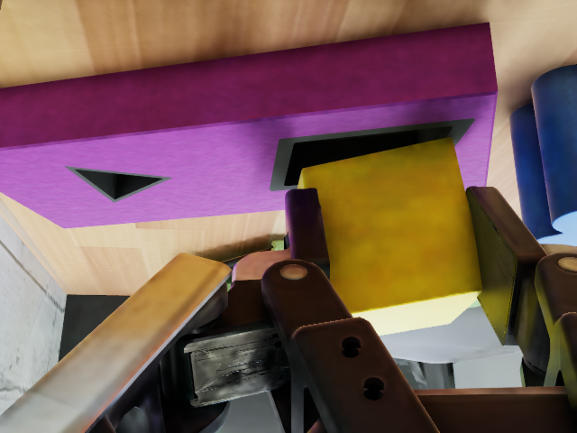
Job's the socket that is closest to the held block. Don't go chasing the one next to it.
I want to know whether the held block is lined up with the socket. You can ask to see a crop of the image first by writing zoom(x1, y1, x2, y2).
zoom(240, 70, 570, 400)
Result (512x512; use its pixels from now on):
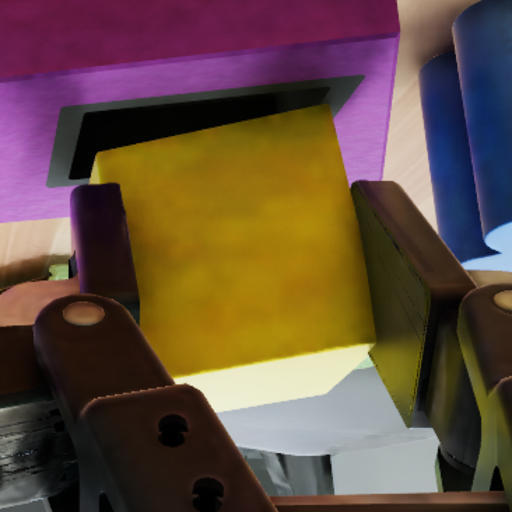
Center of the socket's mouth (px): (187, 137)
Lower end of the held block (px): (193, 168)
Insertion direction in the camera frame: [-0.01, -0.94, 0.33]
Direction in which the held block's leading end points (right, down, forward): [-0.12, -0.91, 0.40]
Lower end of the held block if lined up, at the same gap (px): (188, 160)
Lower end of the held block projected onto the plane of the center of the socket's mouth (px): (192, 145)

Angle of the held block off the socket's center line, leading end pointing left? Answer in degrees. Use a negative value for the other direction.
6.8

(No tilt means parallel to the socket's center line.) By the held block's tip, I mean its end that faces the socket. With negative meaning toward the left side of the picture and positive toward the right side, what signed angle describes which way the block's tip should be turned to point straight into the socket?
+6.8°

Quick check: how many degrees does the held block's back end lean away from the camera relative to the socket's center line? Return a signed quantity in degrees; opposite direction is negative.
-4.1

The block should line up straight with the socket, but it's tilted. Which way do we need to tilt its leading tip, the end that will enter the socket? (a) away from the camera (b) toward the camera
b

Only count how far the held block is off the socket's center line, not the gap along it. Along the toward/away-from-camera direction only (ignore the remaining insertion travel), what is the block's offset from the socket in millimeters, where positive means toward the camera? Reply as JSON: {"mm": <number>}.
{"mm": -3.6}

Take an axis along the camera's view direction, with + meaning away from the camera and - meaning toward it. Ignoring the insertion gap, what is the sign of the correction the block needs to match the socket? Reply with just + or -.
-
